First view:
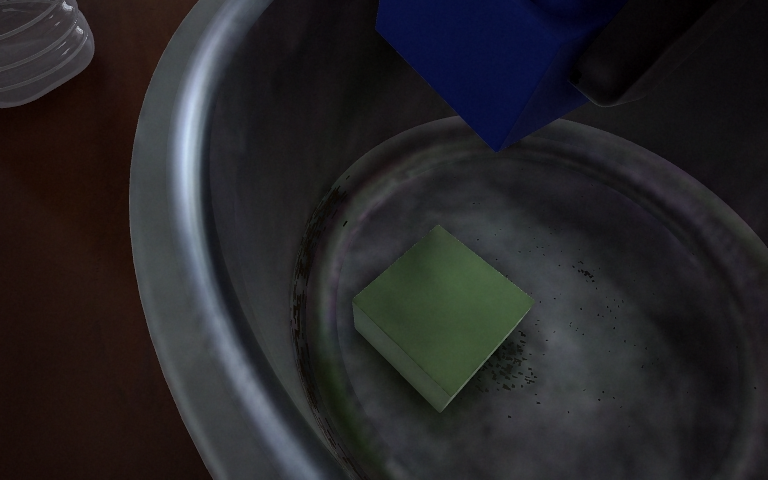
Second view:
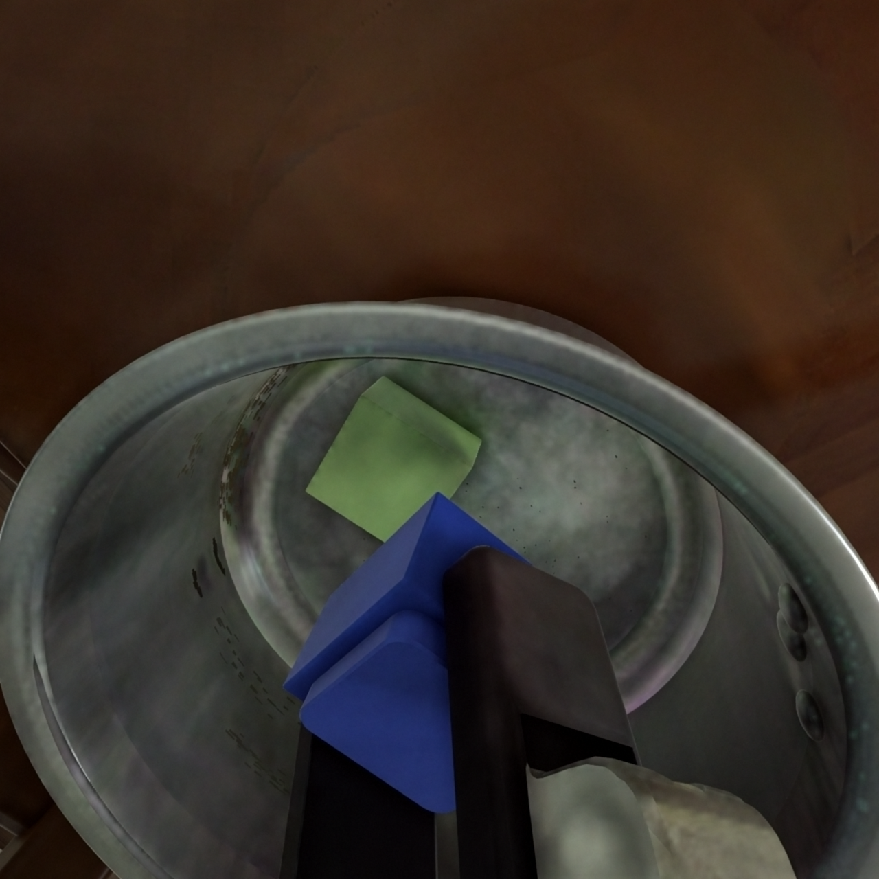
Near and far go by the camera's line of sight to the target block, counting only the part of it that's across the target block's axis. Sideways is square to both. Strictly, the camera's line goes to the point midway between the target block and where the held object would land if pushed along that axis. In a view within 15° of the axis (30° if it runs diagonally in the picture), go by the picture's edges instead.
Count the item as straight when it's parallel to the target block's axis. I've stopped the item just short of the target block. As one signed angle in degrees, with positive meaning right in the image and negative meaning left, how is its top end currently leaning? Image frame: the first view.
8°
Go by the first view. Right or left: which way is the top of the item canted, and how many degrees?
Right, 8 degrees
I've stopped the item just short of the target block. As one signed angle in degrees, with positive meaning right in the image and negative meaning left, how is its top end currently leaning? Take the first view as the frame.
8°
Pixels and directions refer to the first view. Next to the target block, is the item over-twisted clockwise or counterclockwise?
clockwise
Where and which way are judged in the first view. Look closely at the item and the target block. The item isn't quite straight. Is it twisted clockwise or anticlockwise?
clockwise
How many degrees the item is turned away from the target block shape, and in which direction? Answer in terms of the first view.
8° clockwise
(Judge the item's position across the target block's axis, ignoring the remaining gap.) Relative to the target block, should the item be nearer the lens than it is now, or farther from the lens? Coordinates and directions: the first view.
Nearer
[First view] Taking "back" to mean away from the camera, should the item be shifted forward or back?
forward
